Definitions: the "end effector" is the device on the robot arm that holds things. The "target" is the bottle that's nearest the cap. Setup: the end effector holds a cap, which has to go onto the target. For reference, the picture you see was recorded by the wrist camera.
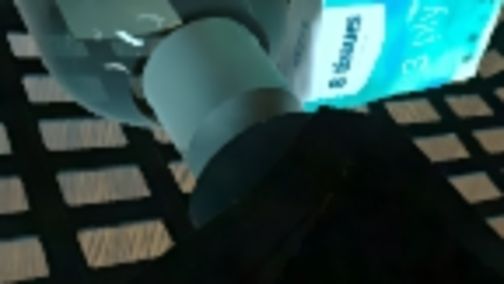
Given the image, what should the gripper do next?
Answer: Move the cap 5.0 mm further from the camera. Then slide it straight on.
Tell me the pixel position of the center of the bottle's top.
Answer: x=250, y=141
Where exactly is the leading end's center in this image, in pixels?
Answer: x=270, y=179
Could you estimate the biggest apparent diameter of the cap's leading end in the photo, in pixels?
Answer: 175 px
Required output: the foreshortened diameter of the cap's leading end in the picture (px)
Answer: 102 px
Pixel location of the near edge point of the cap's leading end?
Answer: x=239, y=133
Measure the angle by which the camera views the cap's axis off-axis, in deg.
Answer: 54°
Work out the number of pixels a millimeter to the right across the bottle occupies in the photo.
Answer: 5.0
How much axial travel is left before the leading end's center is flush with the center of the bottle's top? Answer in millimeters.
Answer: 14.4 mm
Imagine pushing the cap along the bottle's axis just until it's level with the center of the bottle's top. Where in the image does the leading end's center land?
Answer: x=238, y=130
